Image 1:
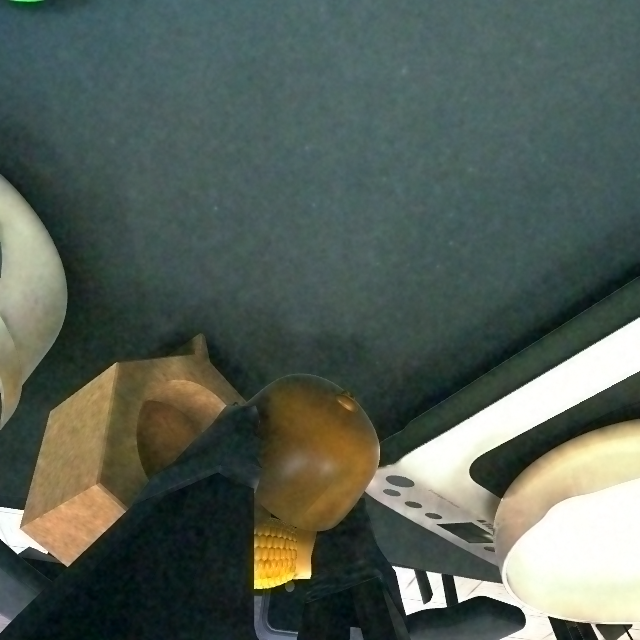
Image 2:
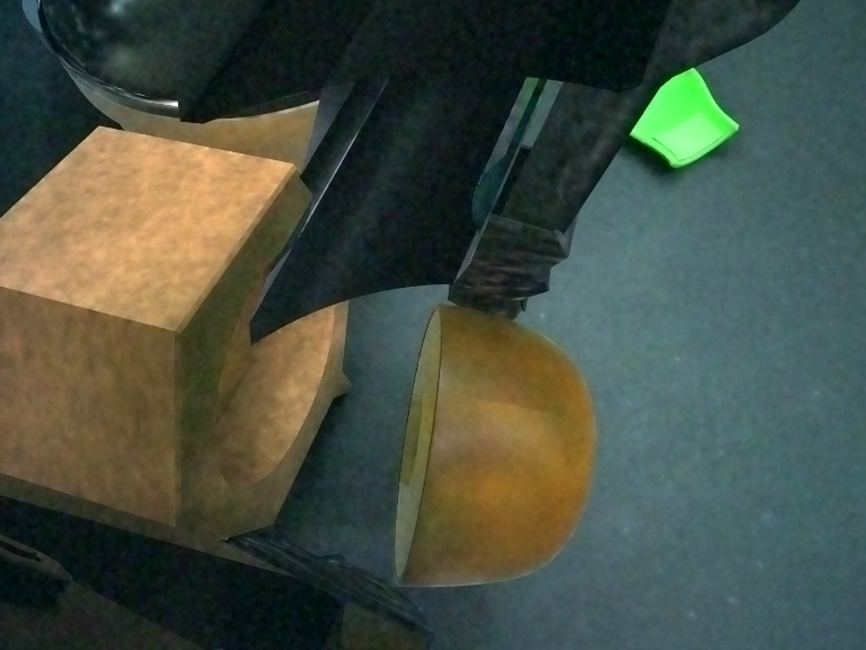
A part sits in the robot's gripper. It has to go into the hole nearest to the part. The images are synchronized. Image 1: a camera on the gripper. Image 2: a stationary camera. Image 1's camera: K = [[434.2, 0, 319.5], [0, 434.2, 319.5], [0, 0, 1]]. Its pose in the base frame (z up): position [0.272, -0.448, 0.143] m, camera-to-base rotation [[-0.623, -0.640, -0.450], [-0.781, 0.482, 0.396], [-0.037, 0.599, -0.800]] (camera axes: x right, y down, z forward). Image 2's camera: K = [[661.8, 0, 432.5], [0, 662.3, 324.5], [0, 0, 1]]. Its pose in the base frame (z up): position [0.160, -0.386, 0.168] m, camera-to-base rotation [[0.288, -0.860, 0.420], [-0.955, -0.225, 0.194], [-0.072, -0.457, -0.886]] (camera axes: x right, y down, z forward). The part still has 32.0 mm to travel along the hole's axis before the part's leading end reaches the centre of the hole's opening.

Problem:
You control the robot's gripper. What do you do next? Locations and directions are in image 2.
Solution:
Tilt the part's tail end 6.2 degrees down in the image and 16.3 degrees closer to the camera, pivoting on its leading end. Shift the part 6.8 mm up in the image and 17.9 mm farther from the camera. Then guide it straight in.
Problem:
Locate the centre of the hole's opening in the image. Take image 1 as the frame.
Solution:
(200, 444)
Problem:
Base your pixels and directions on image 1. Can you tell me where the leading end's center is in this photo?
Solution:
(286, 466)
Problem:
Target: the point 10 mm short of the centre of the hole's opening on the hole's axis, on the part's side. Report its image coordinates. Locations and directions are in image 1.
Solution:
(219, 433)
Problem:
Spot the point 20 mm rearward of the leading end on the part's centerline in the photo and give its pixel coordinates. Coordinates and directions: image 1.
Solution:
(327, 423)
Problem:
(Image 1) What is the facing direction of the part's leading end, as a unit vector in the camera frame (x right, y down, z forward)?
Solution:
[-0.64, 0.72, 0.27]
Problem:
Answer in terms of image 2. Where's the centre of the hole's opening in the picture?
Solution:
(283, 365)
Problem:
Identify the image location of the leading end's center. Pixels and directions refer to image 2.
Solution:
(408, 437)
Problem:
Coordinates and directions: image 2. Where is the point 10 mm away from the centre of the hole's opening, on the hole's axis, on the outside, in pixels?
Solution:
(329, 377)
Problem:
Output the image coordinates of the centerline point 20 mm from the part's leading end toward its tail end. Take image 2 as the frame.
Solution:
(525, 455)
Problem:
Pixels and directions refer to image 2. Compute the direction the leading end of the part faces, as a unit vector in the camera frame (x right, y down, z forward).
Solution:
[-0.98, -0.16, -0.10]
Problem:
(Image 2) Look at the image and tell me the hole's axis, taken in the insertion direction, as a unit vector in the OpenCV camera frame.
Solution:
[-0.95, -0.23, 0.19]
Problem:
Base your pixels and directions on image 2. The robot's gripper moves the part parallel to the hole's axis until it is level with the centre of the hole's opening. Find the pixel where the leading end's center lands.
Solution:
(234, 390)
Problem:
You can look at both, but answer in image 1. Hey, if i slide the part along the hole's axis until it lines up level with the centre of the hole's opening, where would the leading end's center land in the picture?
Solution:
(214, 499)
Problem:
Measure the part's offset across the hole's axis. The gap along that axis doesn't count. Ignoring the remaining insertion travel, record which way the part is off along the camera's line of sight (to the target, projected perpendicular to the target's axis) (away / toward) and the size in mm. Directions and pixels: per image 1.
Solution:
Toward, 3.6 mm
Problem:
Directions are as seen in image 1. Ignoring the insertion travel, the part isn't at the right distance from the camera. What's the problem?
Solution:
It's too close to the camera.
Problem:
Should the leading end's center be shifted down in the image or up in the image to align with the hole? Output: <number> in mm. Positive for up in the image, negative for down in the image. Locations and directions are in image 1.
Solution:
18.8
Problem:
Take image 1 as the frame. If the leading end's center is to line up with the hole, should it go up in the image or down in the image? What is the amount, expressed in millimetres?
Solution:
18.8 mm up
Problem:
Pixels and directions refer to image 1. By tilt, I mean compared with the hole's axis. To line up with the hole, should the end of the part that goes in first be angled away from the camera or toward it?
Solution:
away
